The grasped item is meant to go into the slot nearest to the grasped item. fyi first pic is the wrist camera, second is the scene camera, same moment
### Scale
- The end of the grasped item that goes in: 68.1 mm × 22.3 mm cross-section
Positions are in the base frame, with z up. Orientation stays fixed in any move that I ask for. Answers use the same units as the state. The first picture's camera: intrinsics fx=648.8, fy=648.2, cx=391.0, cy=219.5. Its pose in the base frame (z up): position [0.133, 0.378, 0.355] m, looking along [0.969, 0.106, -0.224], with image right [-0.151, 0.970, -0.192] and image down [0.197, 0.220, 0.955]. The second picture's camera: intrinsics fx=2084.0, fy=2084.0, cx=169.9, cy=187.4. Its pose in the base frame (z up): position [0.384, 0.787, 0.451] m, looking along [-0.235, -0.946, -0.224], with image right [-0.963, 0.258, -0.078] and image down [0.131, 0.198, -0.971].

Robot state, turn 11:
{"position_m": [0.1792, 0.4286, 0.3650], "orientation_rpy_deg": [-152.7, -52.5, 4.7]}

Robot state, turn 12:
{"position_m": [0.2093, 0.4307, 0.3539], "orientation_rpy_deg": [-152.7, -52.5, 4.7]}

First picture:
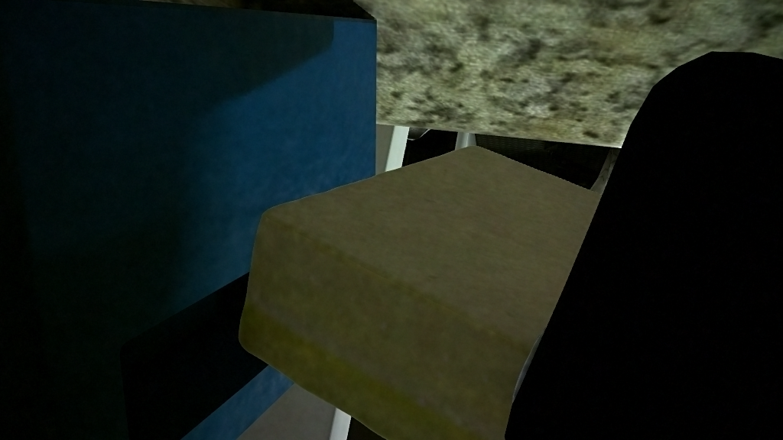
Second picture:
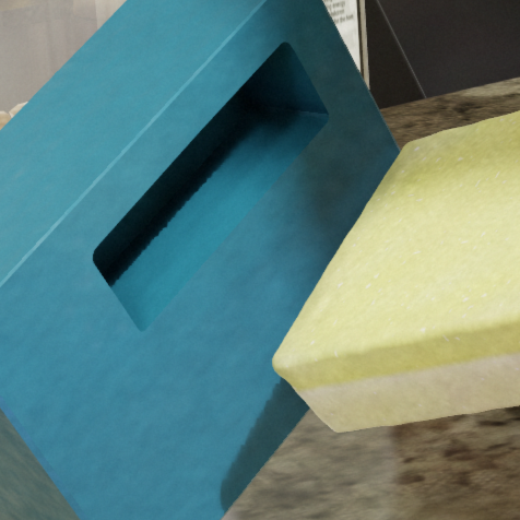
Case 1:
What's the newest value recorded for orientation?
[-152.7, -52.5, 4.7]

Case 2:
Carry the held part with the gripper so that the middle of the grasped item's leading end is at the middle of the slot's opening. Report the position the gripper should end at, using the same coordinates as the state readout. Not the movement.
[0.2356, 0.4123, 0.3752]
